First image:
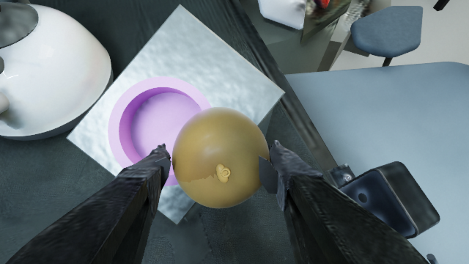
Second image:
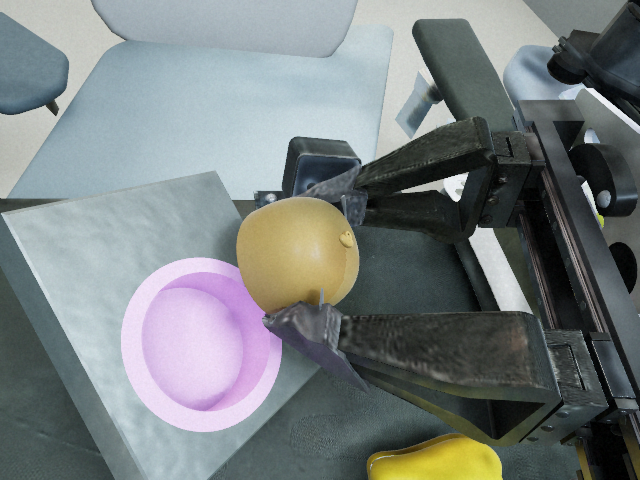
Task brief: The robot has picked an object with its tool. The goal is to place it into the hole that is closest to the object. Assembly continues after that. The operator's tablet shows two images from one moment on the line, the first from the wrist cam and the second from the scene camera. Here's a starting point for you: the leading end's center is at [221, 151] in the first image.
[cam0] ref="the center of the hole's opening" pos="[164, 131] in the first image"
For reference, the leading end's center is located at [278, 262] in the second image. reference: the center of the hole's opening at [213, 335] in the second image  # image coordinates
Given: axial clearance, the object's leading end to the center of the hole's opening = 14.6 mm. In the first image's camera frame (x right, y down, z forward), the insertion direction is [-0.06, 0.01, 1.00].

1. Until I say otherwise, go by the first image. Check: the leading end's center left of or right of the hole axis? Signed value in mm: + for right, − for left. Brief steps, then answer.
Leading end at [221, 151], hole at [164, 131]
Gap along the axis ≈ 14.6 mm
Pushed straight in, it lands at [221, 149]
Its miss has a component of 56.7 px right
Scale that way ≈ 1.78 px/mm
Offset = 56.7 / 1.78 = 31.9 mm
Answer: 31.9
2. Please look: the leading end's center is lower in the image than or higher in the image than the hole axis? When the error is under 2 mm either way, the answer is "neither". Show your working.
Leading end at [221, 151], hole at [164, 131]
Gap along the axis ≈ 14.6 mm
Pushed straight in, it lands at [221, 149]
Its miss has a component of 18.8 px down in the image
Scale that way ≈ 1.77 px/mm
Offset = 18.8 / 1.77 = 10.6 mm
Answer: lower
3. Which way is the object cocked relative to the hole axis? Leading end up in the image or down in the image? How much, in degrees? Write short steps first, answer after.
Leading end at [221, 151]
30 mm back along its center line: [222, 171]
If it were straight, that would be at [222, 156]
The difference has a component of 15.1 px down in the image
At about 2.51 px/mm, that's 15.1 / 2.51 = 6.0 mm
Its rear end leans asin(6.0 / 30) = 12° that way, so its leading end points up in the image
Answer: 12° up
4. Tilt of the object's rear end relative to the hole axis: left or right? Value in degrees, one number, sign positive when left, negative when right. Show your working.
Leading end at [221, 151]
30 mm back along its center line: [222, 171]
If it were straight, that would be at [222, 156]
The difference has a component of 0.6 px right
At about 2.5 px/mm, that's 0.6 / 2.5 = 0.2 mm
Its rear end leans asin(0.2 / 30) = 0° that way
Answer: 0
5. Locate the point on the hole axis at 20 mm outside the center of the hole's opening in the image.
[155, 130]
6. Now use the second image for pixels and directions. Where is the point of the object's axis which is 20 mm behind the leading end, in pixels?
[319, 249]
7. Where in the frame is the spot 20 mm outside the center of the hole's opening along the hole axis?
[244, 321]
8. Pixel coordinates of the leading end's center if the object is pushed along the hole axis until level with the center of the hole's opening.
[257, 274]
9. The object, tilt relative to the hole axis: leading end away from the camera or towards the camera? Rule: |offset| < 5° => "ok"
towards
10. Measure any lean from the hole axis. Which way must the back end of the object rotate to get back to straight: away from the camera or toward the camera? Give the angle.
Toward the camera, 8°
